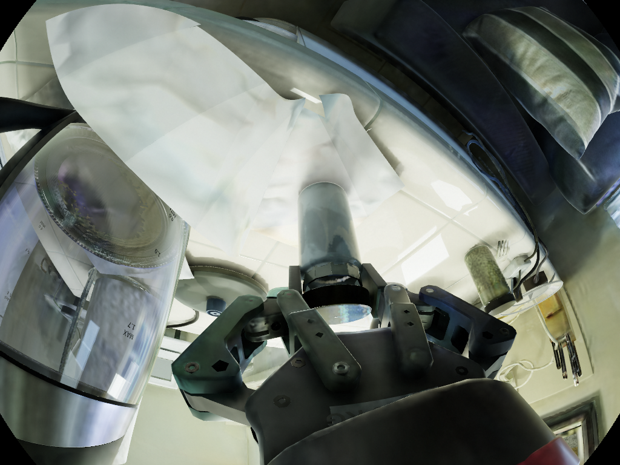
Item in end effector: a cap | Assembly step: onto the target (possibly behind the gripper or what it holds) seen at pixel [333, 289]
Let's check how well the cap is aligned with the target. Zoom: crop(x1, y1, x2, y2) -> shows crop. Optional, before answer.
crop(290, 210, 420, 340)
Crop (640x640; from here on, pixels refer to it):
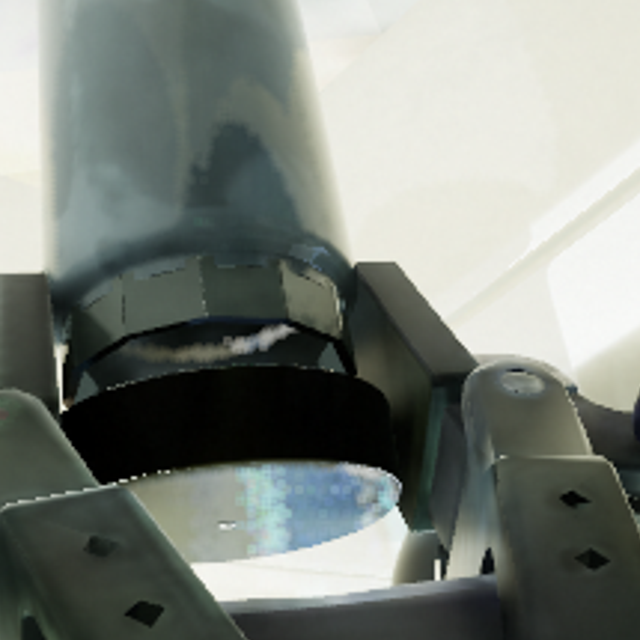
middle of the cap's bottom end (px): (217, 431)
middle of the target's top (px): (211, 389)
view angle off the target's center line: 63 deg
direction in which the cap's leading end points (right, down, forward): [-0.05, -0.82, 0.57]
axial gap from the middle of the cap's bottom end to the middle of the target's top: 6.0 mm
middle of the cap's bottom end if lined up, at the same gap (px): (215, 431)
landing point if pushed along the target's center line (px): (212, 389)
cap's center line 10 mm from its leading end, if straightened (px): (224, 503)
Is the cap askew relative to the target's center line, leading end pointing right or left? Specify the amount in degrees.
1 deg right
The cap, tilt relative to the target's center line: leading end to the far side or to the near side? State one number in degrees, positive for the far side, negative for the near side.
-5
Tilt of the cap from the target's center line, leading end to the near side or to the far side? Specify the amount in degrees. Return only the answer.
5 deg to the near side
